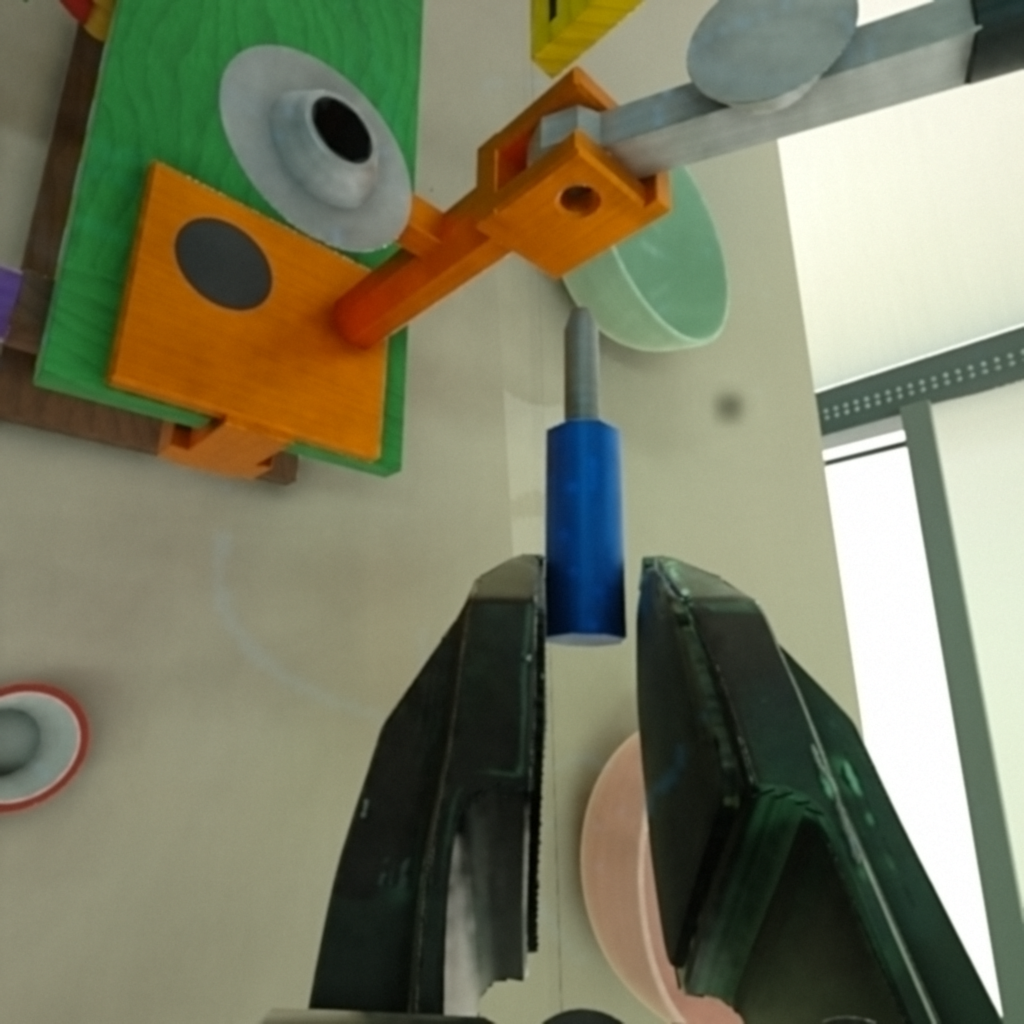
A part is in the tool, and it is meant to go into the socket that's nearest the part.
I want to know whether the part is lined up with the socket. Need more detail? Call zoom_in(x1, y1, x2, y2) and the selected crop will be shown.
zoom_in(460, 180, 800, 520)
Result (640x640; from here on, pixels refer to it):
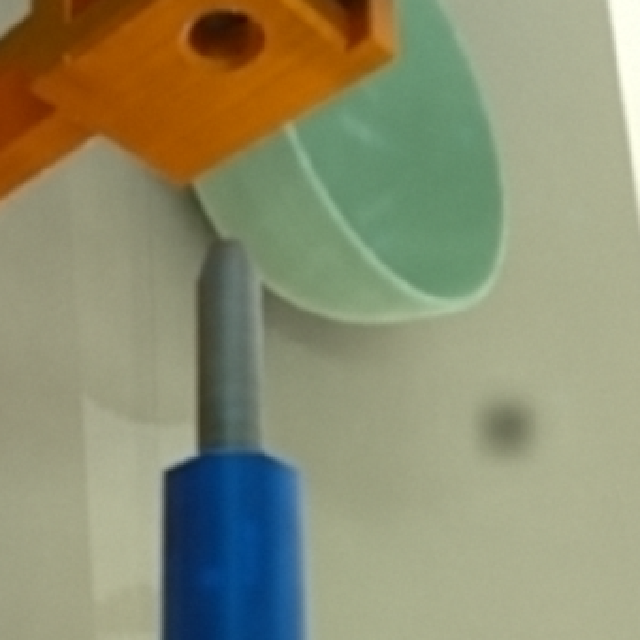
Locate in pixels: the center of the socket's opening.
(222, 41)
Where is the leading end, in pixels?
(227, 247)
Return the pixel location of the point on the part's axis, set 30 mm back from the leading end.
(230, 539)
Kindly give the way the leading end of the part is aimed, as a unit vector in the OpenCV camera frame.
[0.02, -0.94, 0.33]
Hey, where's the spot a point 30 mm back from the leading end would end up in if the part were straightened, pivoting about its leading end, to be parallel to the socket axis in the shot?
(232, 547)
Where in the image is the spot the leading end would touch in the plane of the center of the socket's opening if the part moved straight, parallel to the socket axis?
(224, 79)
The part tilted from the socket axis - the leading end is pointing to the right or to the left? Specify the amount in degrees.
right, 0.2 degrees
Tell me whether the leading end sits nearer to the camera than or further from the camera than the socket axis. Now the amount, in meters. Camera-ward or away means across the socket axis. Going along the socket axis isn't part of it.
further, 0.0053 m
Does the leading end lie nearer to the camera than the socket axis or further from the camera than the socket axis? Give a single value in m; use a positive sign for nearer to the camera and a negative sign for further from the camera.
-0.0053
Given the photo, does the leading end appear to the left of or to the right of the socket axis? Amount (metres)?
right, 0.0002 m
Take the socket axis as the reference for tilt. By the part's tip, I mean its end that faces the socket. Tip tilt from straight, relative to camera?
4.0° away from the camera.
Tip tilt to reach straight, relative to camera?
4.0° toward the camera.
